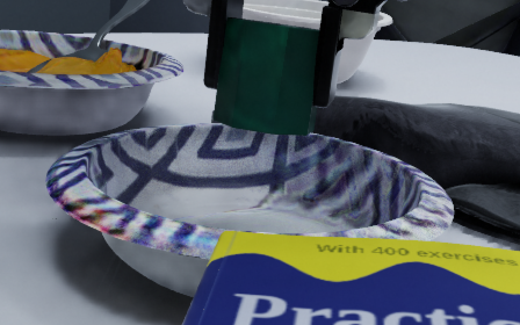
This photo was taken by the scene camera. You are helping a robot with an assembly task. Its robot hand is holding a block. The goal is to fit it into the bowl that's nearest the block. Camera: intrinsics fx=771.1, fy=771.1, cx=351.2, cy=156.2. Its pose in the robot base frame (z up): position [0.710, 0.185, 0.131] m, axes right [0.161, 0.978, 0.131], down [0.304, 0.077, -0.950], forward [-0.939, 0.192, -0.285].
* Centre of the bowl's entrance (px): (258, 170)
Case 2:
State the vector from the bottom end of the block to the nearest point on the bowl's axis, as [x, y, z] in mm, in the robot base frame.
[6.0, -0.8, 0.0]
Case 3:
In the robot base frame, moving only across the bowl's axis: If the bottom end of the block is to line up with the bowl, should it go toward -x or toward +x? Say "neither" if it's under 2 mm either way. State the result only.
+x
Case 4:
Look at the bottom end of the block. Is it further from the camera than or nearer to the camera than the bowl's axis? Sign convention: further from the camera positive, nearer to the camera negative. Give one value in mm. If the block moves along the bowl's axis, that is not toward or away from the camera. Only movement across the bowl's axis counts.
6.0
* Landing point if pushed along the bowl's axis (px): (260, 165)
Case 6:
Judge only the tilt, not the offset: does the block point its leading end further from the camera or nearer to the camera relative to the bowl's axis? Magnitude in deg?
Nearer, 7°
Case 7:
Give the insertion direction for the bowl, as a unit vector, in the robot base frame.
[0.00, 0.00, -1.00]
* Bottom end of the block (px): (264, 126)
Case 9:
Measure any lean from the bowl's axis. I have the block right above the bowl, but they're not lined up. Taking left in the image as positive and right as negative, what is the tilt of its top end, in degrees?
-2°
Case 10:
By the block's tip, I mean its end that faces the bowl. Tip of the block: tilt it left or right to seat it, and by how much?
Right by 2°
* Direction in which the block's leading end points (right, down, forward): [-0.15, 0.98, 0.16]
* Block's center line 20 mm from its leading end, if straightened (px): (269, 75)
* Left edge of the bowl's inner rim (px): (89, 153)
